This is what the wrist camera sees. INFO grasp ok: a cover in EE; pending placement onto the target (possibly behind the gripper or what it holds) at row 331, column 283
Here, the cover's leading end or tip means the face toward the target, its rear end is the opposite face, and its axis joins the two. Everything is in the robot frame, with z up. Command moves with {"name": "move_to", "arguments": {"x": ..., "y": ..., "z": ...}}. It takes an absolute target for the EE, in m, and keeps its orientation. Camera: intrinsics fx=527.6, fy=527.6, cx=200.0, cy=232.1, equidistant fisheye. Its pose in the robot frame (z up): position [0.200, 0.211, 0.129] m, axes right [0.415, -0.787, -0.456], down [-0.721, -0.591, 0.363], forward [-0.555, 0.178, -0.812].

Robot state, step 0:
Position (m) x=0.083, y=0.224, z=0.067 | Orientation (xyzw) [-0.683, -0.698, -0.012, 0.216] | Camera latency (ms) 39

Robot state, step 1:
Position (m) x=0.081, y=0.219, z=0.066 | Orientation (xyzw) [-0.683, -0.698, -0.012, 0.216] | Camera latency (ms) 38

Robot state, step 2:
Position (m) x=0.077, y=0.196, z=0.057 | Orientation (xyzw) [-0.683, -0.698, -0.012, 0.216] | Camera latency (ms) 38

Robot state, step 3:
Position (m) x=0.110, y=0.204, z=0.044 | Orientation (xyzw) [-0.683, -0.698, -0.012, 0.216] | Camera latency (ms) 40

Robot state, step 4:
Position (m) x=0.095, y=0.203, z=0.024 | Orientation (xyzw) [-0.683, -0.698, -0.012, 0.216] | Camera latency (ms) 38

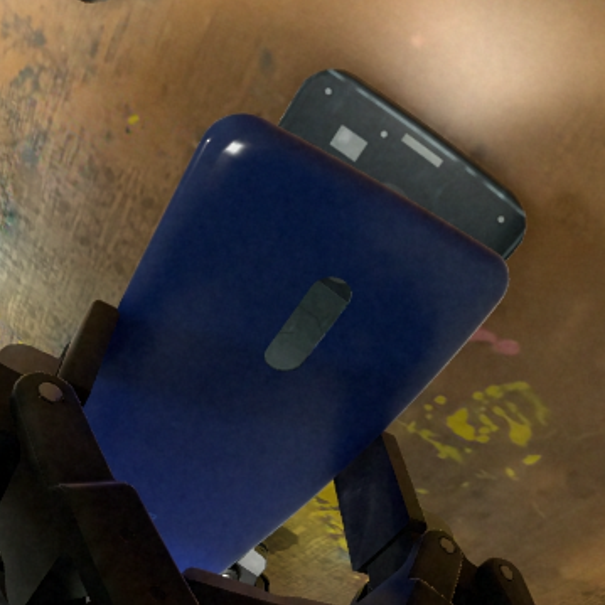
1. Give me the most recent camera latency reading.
38 ms

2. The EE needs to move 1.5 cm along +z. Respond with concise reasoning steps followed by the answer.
Now at x=0.095, y=0.203, z=0.024
Move by x=0.000, y=0.000, z=0.015
x: 0.095 + 0.000 = 0.095
y: 0.203 + 0.000 = 0.203
z: 0.024 + 0.015 = 0.039
Answer: {"name": "move_to", "arguments": {"x": 0.095, "y": 0.203, "z": 0.039}}
